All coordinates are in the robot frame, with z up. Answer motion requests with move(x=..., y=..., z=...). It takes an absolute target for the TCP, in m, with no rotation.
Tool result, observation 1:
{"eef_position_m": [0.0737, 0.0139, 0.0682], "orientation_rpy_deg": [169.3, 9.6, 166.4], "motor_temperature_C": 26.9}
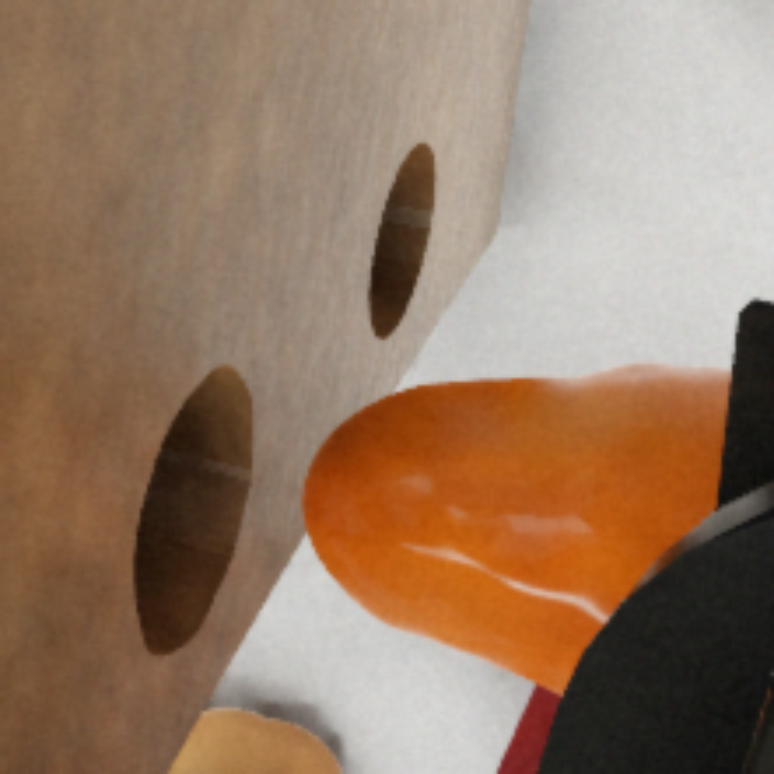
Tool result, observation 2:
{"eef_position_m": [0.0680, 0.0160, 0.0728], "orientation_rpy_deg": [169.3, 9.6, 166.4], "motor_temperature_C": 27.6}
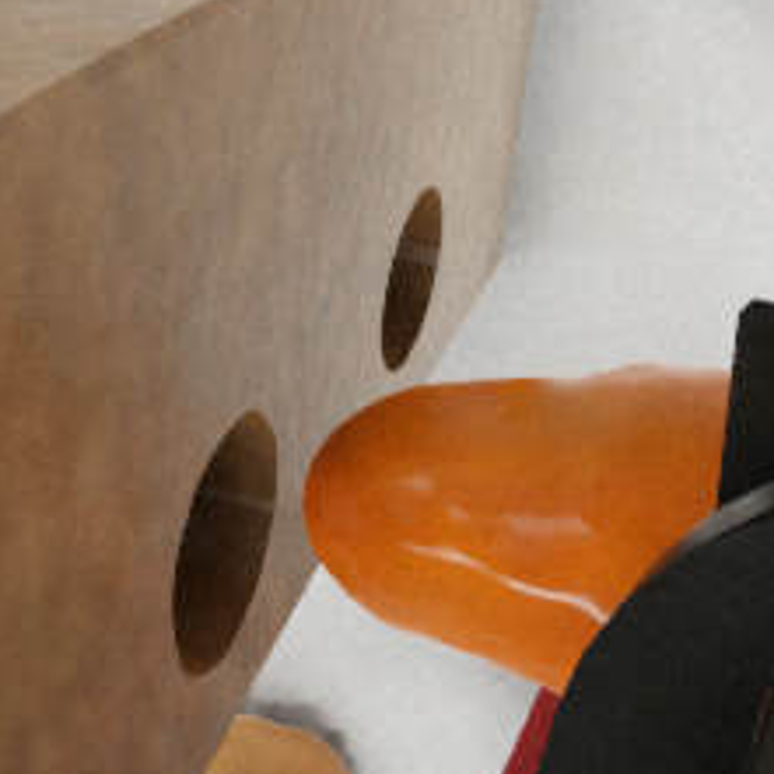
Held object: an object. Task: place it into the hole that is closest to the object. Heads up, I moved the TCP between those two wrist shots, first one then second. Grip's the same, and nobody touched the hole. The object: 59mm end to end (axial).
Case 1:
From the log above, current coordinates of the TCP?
[0.0680, 0.0160, 0.0728]

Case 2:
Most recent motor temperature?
27.6 C

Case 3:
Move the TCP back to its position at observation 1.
move(x=0.0737, y=0.0139, z=0.0682)

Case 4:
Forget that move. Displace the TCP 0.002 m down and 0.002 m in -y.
move(x=0.0680, y=0.0140, z=0.0708)
